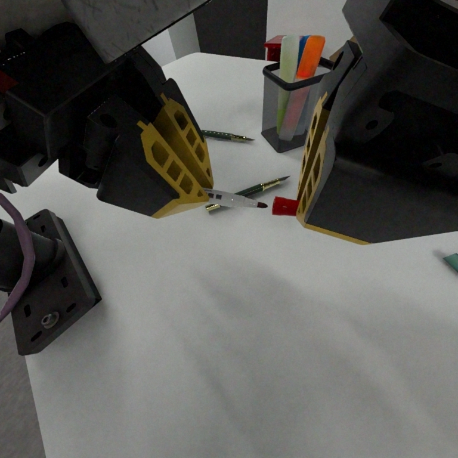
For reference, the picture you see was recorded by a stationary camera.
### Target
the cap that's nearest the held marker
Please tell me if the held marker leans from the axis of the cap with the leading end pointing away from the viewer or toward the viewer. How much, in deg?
Can't tell exactly from this view: somewhere between 21° toward and 17° away. A closer look or another angle would help.
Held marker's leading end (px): (267, 206)
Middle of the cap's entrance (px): (273, 205)
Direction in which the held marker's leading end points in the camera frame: [0.98, 0.19, -0.07]
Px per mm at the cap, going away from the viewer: 0.1
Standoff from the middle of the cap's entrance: 3.5 mm
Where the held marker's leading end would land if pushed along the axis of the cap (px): (272, 207)
